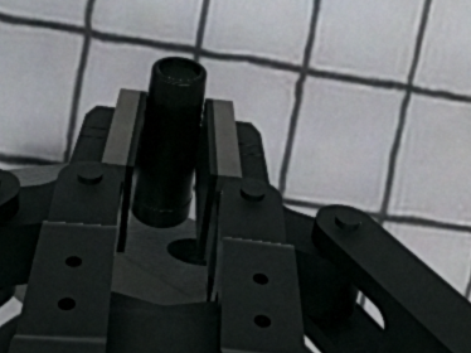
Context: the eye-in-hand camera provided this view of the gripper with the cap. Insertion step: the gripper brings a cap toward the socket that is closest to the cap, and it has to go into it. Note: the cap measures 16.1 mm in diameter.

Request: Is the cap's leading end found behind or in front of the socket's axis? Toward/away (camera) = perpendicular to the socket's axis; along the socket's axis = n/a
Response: Behind
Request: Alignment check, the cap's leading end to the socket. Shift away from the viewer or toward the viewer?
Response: Toward
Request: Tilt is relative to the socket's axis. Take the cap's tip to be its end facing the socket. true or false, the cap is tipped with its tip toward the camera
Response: false
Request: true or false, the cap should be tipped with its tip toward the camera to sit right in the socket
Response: true
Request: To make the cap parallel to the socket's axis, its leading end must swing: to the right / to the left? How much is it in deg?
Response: 1° right
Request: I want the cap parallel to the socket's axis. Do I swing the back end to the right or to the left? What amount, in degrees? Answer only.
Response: 1° left
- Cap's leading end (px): (160, 209)
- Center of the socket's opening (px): (200, 251)
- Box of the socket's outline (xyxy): [166, 238, 234, 266]
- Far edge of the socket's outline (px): (201, 239)
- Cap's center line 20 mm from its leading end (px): (168, 148)
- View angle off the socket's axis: 68°
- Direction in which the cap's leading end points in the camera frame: [-0.15, 0.87, 0.46]
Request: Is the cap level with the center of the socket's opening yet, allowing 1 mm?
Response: No
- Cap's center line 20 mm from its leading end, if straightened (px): (169, 137)
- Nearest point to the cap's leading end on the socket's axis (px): (204, 224)
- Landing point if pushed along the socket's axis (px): (156, 235)
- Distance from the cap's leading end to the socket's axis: 14 mm
